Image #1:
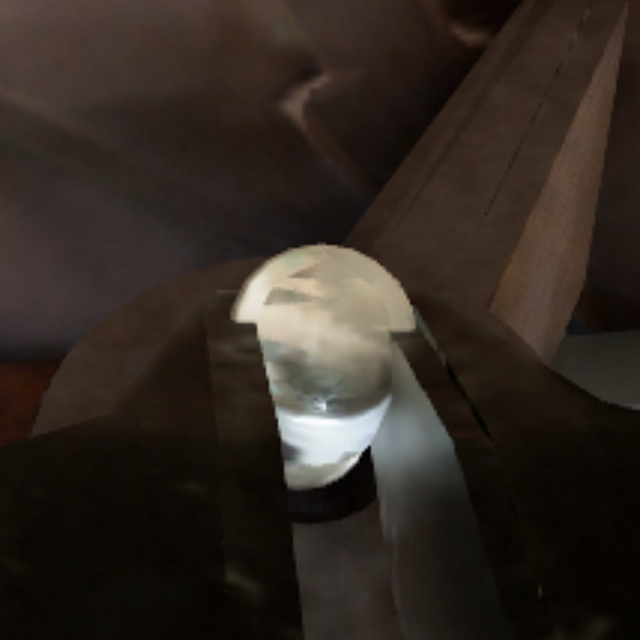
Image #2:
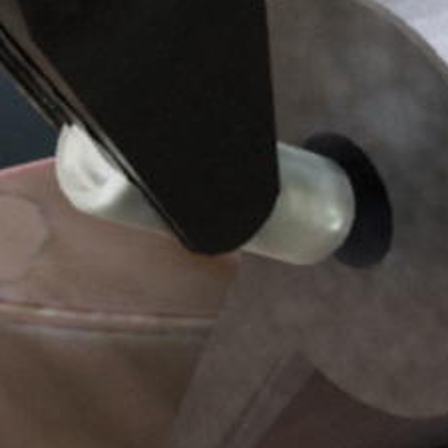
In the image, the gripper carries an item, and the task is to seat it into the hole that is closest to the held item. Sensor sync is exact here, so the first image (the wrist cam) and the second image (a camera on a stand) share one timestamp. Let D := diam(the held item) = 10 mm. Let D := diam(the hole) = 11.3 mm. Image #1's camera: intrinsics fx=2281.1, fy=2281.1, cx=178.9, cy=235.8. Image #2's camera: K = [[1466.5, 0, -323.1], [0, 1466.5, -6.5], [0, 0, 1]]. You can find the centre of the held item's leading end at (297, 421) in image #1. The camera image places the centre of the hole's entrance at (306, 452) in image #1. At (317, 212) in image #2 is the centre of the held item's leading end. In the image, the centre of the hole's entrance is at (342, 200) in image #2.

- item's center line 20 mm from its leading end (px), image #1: (320, 341)
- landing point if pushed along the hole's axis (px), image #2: (347, 204)
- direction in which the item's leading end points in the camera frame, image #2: [0.90, 0.27, 0.33]
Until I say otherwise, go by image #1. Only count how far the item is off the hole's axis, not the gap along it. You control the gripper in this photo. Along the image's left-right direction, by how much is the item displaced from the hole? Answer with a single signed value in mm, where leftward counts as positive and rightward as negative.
+1 mm
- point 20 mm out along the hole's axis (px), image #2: (124, 257)
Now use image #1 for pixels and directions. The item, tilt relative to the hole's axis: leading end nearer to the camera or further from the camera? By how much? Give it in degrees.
further, 28°
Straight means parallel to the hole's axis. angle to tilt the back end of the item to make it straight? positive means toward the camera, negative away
-28°
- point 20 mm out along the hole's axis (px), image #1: (314, 228)
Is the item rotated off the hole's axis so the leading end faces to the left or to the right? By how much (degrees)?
left, 3°
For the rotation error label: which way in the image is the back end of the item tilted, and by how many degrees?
Right, 3°
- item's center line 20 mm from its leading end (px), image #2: (118, 153)
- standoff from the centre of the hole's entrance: 0.3 cm
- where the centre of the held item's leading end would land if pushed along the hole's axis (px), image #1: (296, 451)
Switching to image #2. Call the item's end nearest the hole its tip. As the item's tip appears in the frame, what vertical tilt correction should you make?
Tip tilted up
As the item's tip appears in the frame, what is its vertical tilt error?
Tip tilted down
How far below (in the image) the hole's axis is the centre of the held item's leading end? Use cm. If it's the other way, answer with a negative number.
0.0
